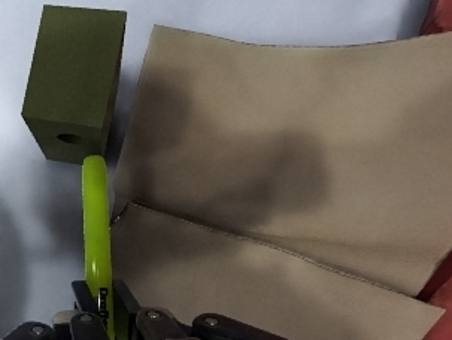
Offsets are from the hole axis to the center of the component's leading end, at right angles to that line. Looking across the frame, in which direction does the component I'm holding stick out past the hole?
To the right.

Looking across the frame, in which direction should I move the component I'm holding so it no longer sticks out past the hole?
To the left.

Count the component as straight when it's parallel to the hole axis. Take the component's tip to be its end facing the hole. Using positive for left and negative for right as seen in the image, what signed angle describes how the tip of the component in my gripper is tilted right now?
15°

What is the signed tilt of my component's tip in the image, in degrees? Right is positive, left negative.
-15°

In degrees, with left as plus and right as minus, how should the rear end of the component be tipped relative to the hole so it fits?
+15°

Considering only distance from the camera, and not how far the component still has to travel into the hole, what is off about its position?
It is too far from the camera

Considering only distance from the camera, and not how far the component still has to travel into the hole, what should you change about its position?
Move it closer to the camera
